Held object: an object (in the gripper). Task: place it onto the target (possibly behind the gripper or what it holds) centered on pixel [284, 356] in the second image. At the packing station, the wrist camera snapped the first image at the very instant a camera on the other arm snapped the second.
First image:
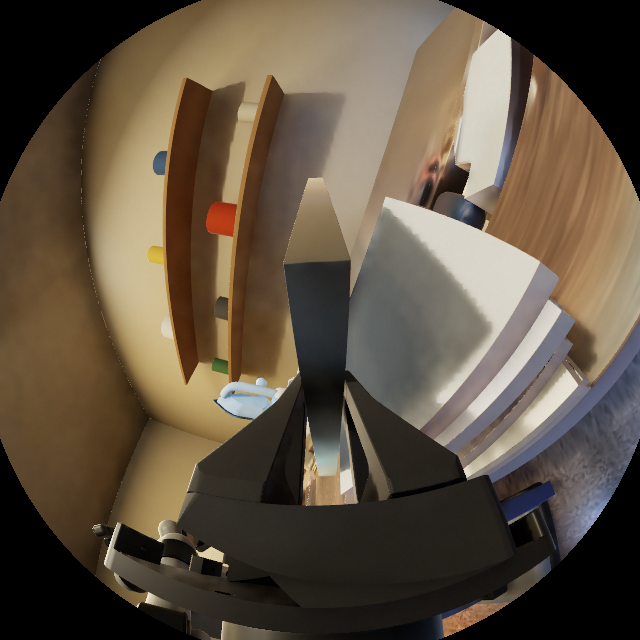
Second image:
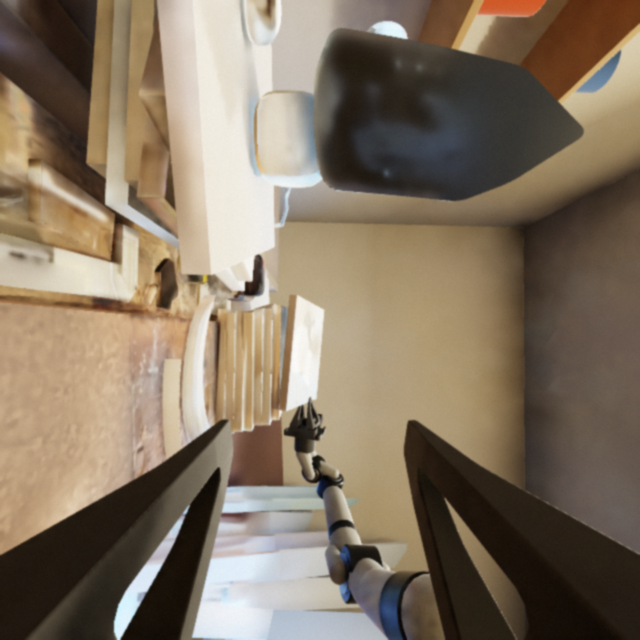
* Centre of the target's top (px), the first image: (373, 323)
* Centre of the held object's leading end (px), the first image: (330, 313)
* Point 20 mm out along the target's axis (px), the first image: (354, 319)
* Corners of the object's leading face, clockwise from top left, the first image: (322, 177), (351, 260), (336, 475), (327, 321)
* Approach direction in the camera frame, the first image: [0.97, 0.22, 0.12]
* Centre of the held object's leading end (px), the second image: (301, 352)
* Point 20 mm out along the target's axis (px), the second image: (292, 356)
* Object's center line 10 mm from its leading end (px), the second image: (304, 352)
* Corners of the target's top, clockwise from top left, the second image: (281, 304), (289, 308), (287, 395), (278, 420)
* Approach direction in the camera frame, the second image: [-1.00, -0.02, -0.01]
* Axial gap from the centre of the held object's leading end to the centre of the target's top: 4.29 cm
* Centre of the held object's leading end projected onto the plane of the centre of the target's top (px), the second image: (284, 352)
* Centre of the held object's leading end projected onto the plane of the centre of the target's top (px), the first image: (369, 322)
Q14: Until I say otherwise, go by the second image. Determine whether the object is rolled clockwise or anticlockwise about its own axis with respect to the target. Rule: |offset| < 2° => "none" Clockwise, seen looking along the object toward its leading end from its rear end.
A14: Clockwise
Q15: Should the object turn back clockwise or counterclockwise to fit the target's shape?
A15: counterclockwise
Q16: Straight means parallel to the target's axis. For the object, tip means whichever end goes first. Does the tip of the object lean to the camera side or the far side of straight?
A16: It leans to the far side, by 16°.
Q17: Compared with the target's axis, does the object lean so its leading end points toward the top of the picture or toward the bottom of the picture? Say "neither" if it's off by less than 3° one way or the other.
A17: Up
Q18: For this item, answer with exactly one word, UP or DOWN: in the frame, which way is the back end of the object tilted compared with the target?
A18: DOWN
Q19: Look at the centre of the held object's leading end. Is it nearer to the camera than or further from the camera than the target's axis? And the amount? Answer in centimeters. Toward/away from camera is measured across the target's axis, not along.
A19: 0.82 cm nearer
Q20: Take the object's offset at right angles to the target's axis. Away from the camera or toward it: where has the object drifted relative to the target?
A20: Toward it
